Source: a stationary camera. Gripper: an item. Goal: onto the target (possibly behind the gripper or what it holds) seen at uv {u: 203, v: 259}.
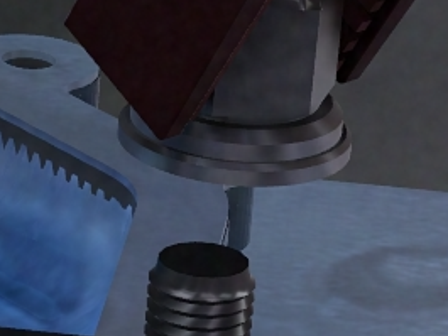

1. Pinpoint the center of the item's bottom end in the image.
(233, 142)

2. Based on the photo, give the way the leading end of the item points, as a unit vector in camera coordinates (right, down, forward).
[-0.08, 0.91, 0.40]

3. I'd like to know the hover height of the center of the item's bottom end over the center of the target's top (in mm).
15.5 mm

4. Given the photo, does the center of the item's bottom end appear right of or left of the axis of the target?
right

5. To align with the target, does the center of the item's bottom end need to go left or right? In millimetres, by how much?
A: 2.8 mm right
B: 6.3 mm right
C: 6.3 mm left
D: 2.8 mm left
D

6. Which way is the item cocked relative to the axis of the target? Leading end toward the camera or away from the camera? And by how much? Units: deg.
0°

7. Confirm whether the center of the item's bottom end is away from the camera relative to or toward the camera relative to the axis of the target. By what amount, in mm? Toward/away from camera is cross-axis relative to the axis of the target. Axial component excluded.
away, 5.3 mm

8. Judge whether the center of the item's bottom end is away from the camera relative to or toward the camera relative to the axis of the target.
away
